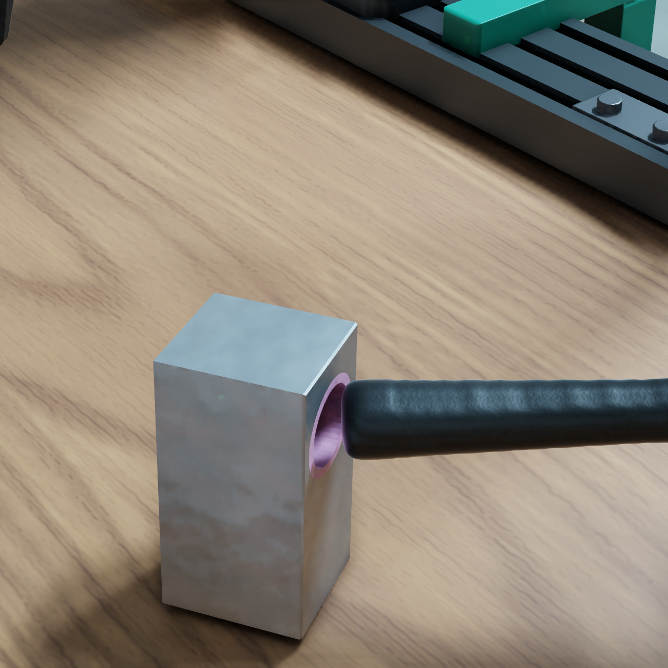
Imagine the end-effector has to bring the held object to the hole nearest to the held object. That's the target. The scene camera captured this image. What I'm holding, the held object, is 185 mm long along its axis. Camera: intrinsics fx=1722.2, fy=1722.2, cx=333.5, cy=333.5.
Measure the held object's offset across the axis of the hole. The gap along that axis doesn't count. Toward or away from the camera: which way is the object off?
Toward the camera
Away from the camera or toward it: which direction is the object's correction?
Away from the camera.
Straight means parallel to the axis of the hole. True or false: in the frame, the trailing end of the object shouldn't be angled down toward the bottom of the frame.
False
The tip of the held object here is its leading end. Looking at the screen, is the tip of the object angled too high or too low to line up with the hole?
Too low
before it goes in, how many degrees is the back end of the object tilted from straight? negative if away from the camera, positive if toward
-16°
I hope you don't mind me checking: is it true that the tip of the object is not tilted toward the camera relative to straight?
No
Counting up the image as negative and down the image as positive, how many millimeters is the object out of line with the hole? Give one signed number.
-1.7 mm
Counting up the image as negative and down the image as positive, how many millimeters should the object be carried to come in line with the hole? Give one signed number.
+1.7 mm
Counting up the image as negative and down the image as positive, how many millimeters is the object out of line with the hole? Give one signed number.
-1.7 mm
